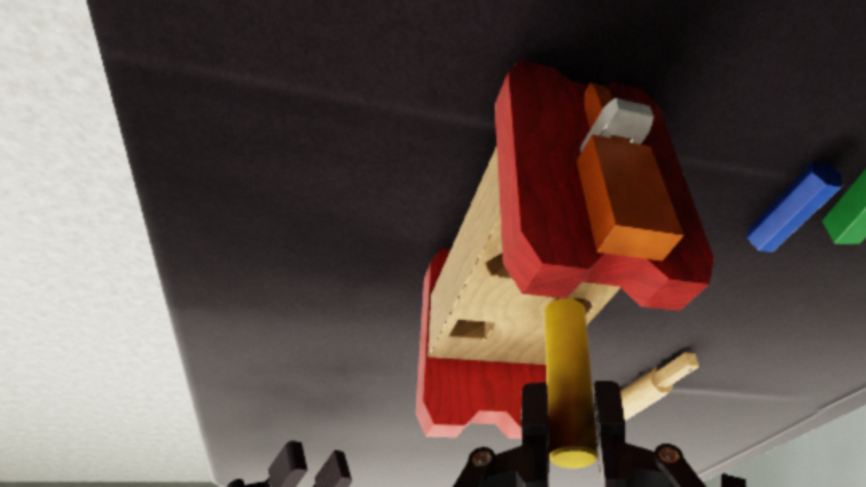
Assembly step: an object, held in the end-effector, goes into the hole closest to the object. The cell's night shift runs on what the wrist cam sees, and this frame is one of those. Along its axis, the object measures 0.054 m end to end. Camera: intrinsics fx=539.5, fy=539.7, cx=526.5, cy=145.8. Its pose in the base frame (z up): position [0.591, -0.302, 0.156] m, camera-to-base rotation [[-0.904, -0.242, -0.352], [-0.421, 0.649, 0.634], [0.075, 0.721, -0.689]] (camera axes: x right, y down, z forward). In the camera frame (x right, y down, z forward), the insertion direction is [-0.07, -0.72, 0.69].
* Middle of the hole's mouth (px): [572, 308]
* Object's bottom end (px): [564, 308]
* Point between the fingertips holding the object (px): [570, 406]
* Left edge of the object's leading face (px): [544, 309]
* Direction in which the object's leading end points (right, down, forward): [0.00, -0.64, 0.77]
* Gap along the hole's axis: 1.5 mm
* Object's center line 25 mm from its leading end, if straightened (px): [573, 373]
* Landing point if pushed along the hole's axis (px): [564, 304]

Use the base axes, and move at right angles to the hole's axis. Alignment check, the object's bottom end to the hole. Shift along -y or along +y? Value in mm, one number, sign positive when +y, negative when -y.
2.0

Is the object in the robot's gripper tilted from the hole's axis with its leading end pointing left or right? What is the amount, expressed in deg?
4 degrees right

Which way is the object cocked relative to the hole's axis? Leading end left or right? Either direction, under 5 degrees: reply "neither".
neither

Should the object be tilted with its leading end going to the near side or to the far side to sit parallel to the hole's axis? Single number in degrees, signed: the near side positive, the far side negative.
7

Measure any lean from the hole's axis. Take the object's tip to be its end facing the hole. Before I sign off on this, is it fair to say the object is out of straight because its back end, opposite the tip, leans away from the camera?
No

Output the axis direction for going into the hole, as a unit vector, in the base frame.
[0.00, 0.00, -1.00]

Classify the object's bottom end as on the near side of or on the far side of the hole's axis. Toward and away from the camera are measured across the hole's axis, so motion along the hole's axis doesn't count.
Near side

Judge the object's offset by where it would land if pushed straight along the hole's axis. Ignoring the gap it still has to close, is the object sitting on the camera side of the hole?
Yes

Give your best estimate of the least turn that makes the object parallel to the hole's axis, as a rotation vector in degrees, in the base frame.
[-4, -7, 0]
